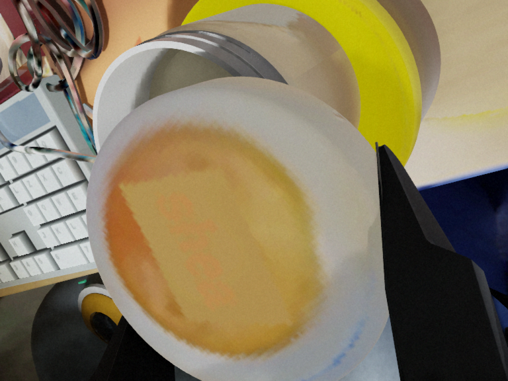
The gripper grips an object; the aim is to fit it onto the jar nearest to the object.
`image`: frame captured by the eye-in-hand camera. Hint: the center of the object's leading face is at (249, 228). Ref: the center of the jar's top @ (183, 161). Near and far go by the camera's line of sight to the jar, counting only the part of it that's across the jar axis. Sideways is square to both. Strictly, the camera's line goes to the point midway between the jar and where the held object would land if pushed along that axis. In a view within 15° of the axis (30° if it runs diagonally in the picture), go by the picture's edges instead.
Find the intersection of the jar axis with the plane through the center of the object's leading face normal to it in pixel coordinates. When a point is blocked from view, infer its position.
(157, 179)
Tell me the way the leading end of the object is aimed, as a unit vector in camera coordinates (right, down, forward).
[0.39, -0.33, 0.86]
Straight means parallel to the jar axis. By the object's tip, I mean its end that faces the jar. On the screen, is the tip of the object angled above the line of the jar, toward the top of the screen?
No
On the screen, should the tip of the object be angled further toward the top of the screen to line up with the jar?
Yes
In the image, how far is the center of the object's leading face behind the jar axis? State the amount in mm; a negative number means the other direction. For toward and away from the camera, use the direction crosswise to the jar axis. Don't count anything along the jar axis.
-12.8
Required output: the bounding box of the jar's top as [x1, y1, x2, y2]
[92, 41, 291, 260]
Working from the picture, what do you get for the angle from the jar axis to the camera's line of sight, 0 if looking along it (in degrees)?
43
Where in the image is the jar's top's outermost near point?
(256, 89)
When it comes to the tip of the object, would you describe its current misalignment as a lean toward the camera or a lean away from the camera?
Away
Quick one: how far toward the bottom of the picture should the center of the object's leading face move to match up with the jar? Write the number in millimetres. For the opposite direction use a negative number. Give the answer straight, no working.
-23.1
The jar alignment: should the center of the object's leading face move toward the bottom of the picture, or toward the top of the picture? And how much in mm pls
23.1 mm up
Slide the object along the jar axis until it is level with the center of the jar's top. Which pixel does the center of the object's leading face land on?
(271, 205)
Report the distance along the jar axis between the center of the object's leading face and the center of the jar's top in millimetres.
11.4 mm
